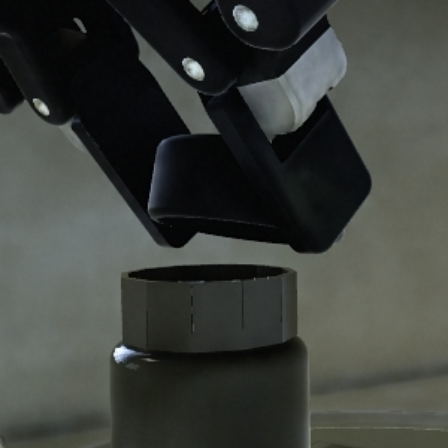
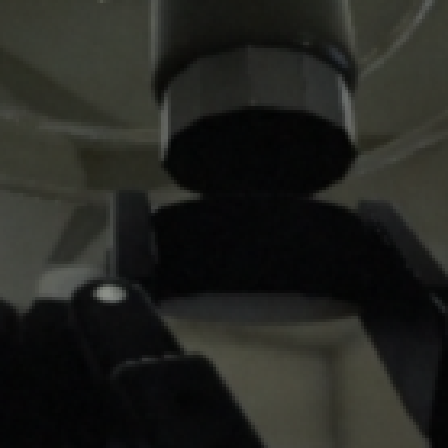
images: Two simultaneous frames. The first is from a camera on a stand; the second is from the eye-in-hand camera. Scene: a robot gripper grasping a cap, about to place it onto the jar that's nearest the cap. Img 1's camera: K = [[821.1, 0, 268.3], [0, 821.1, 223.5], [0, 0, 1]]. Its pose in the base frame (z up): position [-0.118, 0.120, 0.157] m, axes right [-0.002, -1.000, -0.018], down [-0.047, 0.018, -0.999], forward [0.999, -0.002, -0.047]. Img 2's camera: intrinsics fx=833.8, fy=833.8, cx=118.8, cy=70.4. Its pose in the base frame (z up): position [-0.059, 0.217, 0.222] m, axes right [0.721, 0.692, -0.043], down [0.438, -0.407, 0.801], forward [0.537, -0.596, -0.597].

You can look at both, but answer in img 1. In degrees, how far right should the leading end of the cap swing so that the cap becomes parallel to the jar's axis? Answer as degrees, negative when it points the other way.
+9.1

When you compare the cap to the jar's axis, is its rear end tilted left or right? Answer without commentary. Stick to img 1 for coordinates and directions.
right

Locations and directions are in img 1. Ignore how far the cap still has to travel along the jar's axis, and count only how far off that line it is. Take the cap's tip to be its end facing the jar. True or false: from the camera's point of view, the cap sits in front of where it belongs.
False

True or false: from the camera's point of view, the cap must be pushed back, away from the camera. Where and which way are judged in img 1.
False

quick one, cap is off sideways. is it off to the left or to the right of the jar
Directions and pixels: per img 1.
to the right

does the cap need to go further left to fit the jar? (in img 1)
yes

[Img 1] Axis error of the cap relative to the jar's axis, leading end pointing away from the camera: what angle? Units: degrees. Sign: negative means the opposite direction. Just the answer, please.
-8.6

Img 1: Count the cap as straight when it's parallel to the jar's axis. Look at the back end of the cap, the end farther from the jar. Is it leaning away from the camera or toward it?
Away
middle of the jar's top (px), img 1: (208, 272)
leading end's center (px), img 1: (244, 232)
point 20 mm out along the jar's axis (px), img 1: (206, 177)
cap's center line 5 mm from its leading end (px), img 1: (247, 209)
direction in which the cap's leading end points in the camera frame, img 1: [-0.13, 0.99, -0.11]
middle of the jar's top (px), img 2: (258, 160)
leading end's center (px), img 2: (251, 221)
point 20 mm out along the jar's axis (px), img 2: (264, 257)
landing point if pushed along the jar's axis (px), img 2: (248, 185)
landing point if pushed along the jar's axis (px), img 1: (245, 268)

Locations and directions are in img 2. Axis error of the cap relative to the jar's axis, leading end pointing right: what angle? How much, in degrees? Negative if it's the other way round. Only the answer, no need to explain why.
+1.5
